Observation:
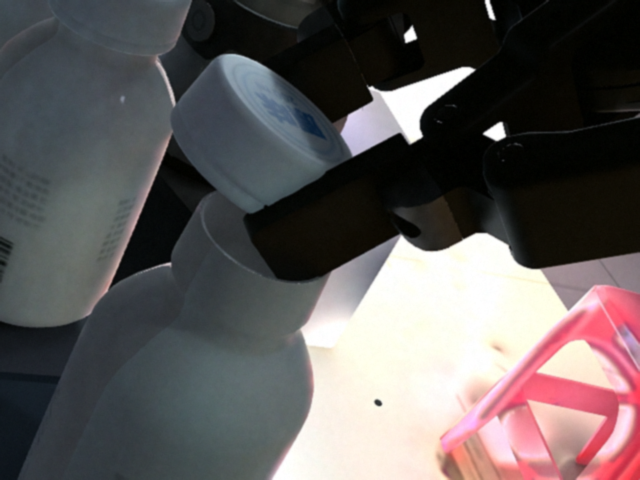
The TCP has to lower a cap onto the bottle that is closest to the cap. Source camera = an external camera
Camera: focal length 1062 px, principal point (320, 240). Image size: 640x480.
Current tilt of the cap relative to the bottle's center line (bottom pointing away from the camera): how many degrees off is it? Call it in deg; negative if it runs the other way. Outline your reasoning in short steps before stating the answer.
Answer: If it were straight, the cap would be seen about 61° from end-on
It's seen about 69° from end-on
Its rear end leans 69 - 61 = 8° away from the camera, so its bottom points towards the camera
=> -8
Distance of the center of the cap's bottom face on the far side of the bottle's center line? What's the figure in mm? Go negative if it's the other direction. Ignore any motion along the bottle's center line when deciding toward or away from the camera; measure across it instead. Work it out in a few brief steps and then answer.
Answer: Bottom at (242, 166), bottle at (267, 234)
Gap along the axis ≈ 8.5 mm
Pushed straight on, it lands at (227, 195)
Its miss has a component of 16.6 px away from the camera
Scale that way ≈ 2.27 px/mm
Offset = 16.6 / 2.27 = 7.3 mm
=> +7.3
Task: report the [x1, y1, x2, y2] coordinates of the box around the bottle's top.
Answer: [197, 188, 334, 284]
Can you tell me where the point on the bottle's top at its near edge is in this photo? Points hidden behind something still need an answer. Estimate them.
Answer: (250, 272)
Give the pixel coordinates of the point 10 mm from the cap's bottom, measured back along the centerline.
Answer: (269, 134)
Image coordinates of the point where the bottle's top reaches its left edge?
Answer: (199, 200)
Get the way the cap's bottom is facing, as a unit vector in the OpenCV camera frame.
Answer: [-0.64, 0.68, 0.36]
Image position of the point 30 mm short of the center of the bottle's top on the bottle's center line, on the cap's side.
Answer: (324, 125)
